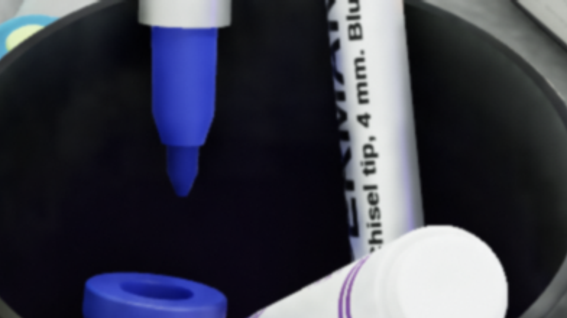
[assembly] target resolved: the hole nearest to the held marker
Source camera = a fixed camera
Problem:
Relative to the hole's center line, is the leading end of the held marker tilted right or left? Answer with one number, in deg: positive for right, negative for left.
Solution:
5.3
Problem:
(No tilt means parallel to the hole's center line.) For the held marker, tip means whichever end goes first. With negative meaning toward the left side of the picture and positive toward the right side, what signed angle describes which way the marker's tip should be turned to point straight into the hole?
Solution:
-5.3°
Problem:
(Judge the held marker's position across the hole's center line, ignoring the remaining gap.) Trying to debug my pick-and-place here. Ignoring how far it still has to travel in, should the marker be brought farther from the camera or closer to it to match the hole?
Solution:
Closer
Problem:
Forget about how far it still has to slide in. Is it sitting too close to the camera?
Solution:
No
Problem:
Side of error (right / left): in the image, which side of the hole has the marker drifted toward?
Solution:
Right
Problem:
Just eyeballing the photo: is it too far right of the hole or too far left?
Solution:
It's too far right.
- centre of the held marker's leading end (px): [181, 195]
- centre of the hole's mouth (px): [156, 290]
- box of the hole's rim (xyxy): [121, 281, 191, 299]
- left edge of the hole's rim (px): [120, 286]
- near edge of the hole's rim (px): [155, 298]
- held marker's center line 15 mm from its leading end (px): [184, 83]
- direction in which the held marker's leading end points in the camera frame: [-0.02, 0.98, 0.19]
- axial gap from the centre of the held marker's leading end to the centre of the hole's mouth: 12.9 mm
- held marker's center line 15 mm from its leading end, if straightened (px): [194, 84]
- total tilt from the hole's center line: 5.9°
